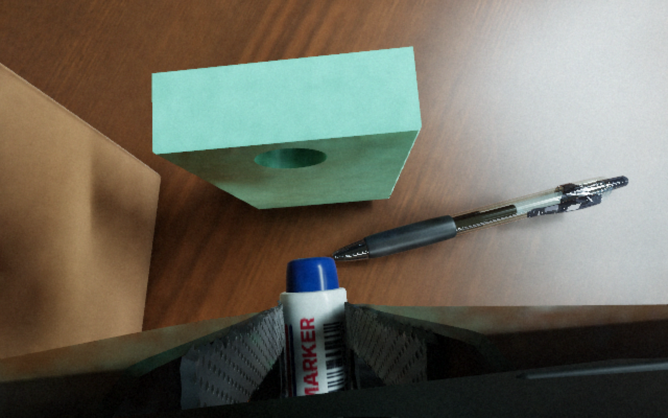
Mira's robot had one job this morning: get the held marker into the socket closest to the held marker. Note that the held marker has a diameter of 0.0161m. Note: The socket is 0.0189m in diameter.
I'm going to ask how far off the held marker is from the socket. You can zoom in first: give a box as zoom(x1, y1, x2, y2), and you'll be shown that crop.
zoom(120, 8, 530, 418)
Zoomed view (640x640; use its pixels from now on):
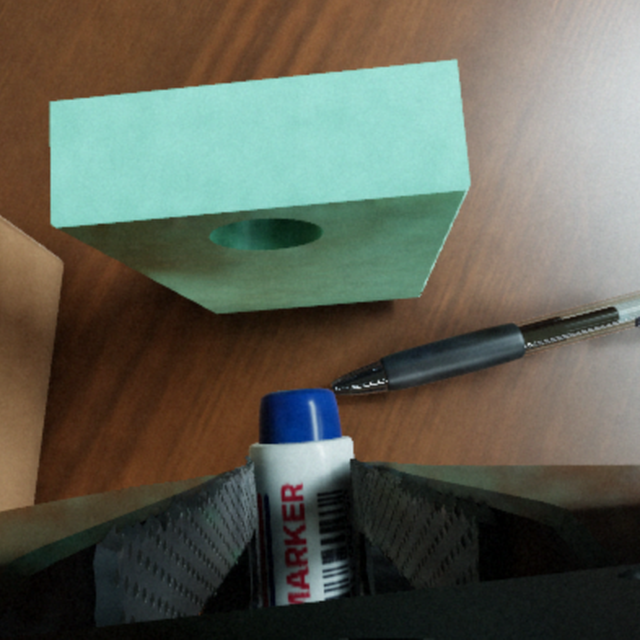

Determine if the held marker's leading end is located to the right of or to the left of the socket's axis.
Right

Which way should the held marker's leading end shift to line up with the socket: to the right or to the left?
Left

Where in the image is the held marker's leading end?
(296, 390)

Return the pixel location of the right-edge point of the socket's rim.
(323, 232)

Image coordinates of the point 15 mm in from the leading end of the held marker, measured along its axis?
(303, 488)

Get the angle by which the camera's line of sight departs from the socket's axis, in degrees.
74

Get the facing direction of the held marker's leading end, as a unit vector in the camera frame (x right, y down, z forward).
[-0.08, -0.99, 0.15]

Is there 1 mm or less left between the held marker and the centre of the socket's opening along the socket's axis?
No

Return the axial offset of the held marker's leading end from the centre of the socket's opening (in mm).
26

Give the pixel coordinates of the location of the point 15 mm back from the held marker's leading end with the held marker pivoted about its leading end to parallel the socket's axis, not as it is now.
(303, 488)

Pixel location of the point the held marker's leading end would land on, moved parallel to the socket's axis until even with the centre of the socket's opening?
(286, 231)

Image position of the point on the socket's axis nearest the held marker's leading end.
(276, 391)

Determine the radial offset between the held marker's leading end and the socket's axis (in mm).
4
